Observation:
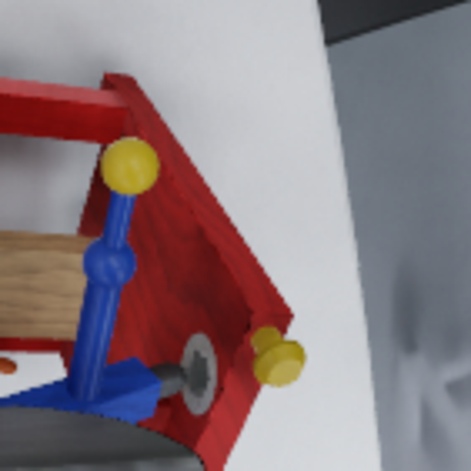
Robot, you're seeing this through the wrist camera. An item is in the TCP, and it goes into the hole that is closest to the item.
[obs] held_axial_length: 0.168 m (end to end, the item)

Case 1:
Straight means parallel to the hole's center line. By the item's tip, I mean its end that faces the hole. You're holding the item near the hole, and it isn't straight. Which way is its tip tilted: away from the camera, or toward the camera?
away

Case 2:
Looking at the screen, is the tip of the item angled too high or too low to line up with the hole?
Too high
